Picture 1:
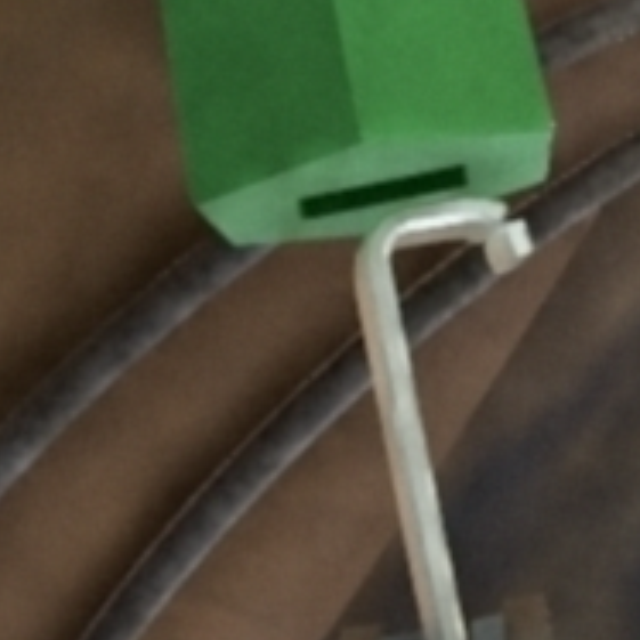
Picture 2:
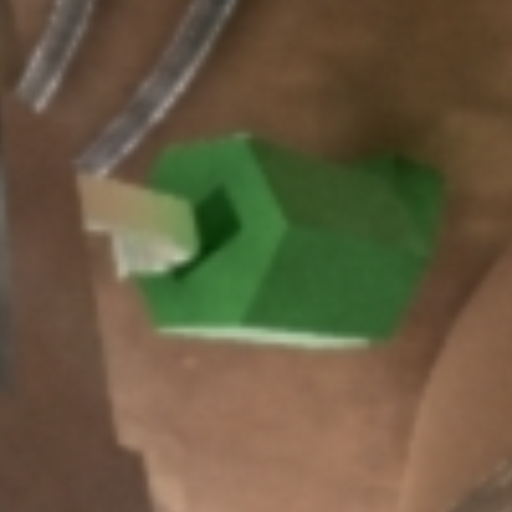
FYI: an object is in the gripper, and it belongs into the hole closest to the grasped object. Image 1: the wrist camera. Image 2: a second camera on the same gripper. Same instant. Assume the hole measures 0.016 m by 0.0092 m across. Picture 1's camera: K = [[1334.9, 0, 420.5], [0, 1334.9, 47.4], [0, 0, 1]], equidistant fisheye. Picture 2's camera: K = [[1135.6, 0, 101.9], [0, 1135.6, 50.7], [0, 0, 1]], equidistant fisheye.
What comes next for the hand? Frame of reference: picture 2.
Turn the object 12° anticlockwise, as seen from its rear end. Shift the object 2 mm toward the top of the picture and 3 mm toward the viewer. Then slide it straight in.

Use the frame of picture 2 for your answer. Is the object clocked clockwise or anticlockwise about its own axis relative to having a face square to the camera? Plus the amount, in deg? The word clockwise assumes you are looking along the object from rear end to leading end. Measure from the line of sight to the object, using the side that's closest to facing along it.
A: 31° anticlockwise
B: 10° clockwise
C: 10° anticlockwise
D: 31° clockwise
A
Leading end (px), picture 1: (430, 209)
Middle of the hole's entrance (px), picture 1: (381, 193)
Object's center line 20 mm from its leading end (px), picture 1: (475, 426)
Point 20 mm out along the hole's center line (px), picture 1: (425, 410)
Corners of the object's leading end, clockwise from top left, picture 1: (370, 209), (504, 187), (486, 210), (359, 230)
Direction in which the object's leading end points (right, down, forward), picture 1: [-0.19, -0.93, 0.32]
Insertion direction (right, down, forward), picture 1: [-0.20, -0.92, 0.33]
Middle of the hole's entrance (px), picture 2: (199, 233)
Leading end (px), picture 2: (172, 243)
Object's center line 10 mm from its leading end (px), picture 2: (131, 234)
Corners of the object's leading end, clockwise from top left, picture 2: (141, 234), (194, 205), (205, 252), (150, 279)
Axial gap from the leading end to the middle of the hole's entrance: 2 mm
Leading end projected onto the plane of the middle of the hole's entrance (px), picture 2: (182, 245)
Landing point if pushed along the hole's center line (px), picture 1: (425, 185)
